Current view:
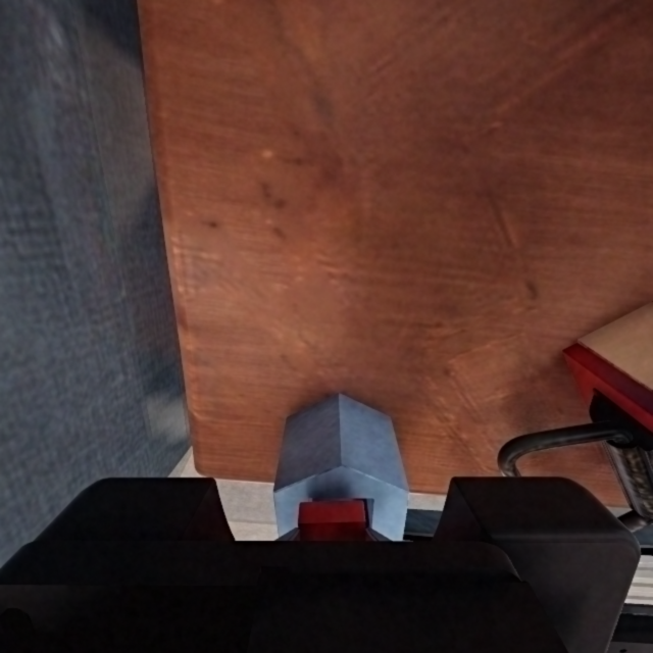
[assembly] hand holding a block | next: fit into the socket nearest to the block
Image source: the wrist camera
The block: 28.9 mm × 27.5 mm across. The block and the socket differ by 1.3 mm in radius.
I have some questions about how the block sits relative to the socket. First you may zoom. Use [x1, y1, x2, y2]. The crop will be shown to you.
[270, 400, 430, 560]
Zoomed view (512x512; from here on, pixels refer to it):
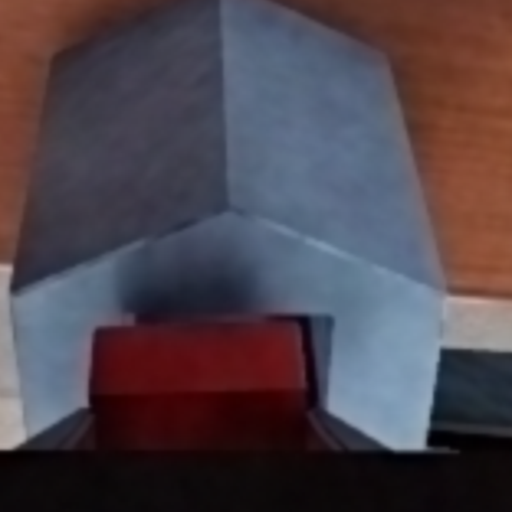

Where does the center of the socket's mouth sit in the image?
(226, 379)

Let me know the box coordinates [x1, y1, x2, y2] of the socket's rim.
[120, 314, 334, 439]

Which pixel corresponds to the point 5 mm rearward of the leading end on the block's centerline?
(201, 418)

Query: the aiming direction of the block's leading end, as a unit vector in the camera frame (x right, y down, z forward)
[0.01, -0.42, 0.91]

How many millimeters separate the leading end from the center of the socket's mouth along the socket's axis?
5.8 mm

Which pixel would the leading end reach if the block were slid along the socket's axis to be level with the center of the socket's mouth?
(200, 345)

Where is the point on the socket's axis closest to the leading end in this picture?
(227, 417)

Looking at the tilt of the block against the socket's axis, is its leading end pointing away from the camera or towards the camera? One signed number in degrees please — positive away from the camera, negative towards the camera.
0

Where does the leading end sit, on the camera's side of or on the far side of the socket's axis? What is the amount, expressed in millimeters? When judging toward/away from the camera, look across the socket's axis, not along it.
8.0 mm to the camera's side

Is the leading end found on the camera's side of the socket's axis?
yes

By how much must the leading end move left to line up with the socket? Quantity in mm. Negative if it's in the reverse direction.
-3.8

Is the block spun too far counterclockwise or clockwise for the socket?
Counterclockwise

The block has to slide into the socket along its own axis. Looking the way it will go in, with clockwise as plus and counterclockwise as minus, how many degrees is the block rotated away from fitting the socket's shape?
-3°
